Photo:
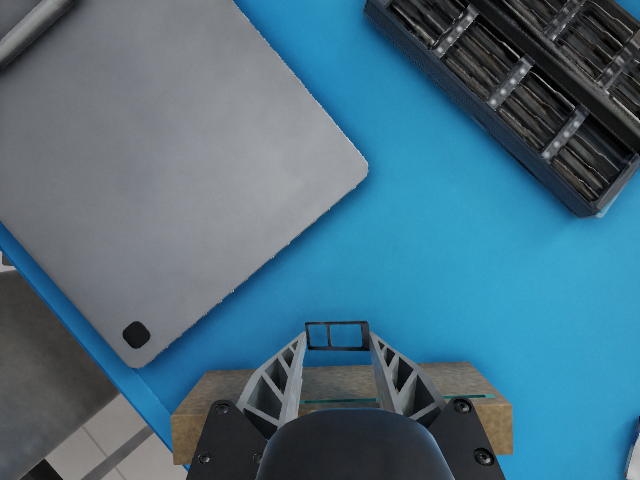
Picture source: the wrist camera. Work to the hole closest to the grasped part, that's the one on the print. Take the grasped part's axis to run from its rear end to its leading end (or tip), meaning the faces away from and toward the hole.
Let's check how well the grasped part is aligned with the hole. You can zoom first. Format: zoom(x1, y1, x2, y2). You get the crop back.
zoom(270, 270, 410, 410)
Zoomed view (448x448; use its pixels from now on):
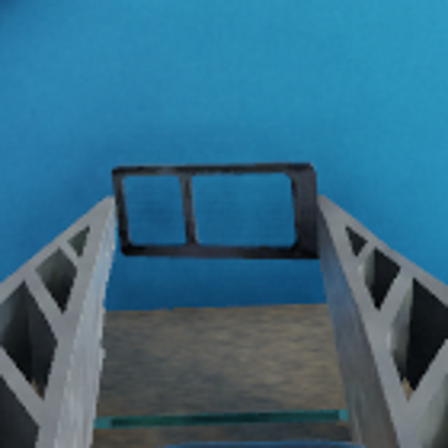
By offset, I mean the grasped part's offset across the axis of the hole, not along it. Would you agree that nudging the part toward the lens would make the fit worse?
No
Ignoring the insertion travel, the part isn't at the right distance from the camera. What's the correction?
Bring it closer to the camera.
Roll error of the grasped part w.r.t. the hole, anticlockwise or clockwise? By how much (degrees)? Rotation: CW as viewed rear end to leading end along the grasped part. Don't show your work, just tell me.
clockwise, 10°
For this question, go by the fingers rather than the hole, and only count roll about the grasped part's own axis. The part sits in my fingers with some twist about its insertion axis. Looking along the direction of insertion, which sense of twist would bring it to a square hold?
Counterclockwise
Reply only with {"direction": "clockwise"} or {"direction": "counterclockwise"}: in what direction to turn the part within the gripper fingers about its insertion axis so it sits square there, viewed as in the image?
{"direction": "counterclockwise"}
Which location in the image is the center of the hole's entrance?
[224, 418]
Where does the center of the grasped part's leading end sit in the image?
[220, 256]
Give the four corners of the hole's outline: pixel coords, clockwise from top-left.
[110, 418], [338, 410], [340, 419], [109, 427]
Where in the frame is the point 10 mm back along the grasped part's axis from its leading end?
[217, 191]
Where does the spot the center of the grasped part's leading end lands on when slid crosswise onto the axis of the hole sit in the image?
[219, 288]
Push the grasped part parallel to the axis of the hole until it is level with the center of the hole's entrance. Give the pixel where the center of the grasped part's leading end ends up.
[225, 378]
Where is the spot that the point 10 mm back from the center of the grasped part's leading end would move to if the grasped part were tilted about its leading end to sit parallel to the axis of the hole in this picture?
[217, 191]
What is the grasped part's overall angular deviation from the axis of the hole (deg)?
1°
